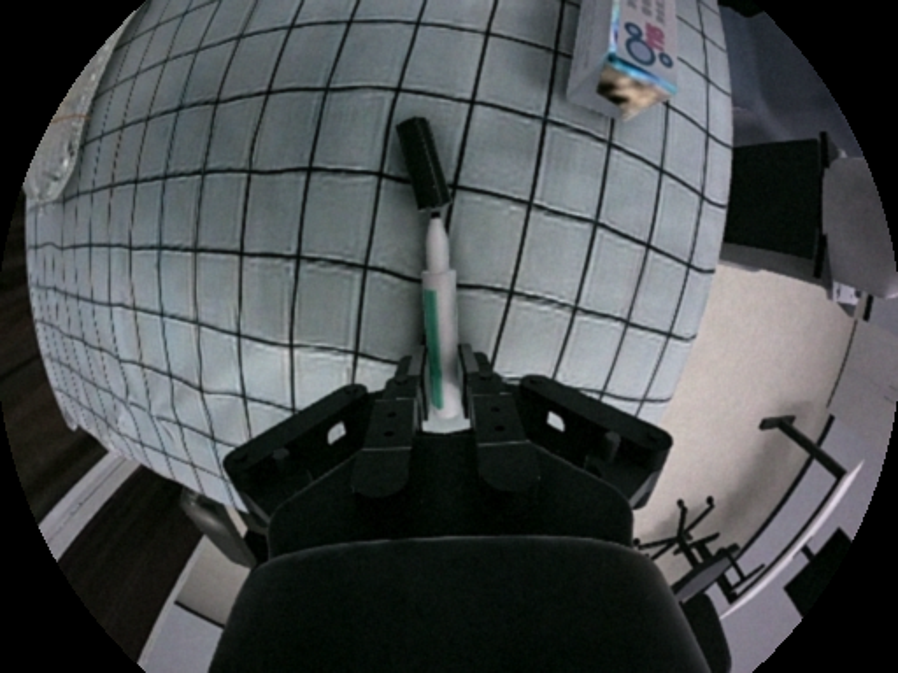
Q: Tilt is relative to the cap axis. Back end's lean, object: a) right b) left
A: b
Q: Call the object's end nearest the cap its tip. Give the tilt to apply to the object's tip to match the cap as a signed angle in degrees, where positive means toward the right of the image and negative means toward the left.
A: -12°
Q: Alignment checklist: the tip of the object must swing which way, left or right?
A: left
